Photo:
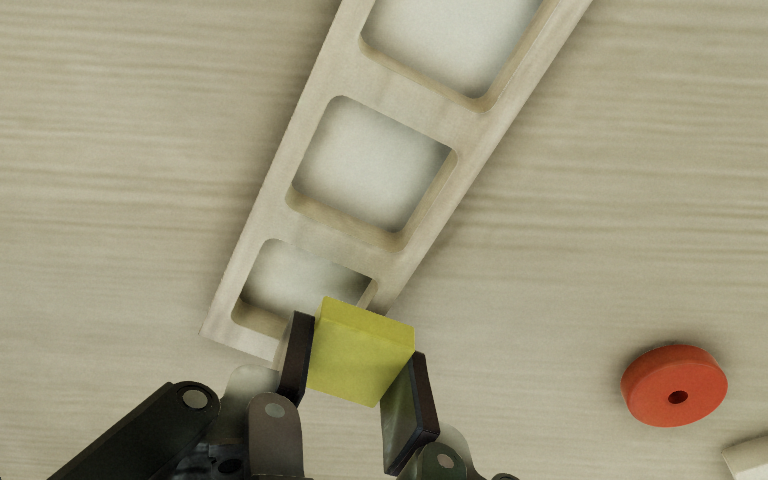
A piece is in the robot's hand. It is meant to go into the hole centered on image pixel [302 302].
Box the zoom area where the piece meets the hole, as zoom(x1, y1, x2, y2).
zoom(230, 90, 620, 480)
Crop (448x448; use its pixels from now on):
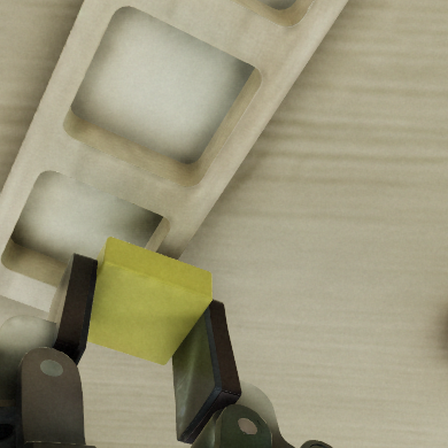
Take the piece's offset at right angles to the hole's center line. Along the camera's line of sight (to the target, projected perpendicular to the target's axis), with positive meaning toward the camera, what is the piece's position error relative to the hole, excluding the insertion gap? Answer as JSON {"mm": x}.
{"mm": -7.5}
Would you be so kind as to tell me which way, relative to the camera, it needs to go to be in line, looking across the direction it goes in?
Toward the camera
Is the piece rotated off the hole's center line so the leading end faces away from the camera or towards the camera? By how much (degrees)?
towards, 3°
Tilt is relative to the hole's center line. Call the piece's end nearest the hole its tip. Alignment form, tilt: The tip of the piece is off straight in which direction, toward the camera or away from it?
The tip is off straight by 3° toward the camera.
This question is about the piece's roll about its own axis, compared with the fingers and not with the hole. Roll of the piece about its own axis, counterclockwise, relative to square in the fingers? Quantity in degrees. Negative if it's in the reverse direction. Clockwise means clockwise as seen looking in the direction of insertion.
0
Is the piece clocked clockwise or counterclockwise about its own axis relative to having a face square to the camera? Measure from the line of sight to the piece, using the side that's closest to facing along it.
clockwise
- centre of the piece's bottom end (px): [139, 289]
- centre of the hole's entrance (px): [83, 243]
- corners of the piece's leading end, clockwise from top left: [108, 233], [213, 271], [166, 338], [70, 306]
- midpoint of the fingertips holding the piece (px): [137, 296]
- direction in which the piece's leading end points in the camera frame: [0.03, -0.58, 0.81]
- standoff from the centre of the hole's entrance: 7.5 mm
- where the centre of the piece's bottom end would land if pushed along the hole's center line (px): [141, 271]
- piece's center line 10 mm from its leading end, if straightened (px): [137, 314]
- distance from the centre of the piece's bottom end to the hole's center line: 19.5 mm
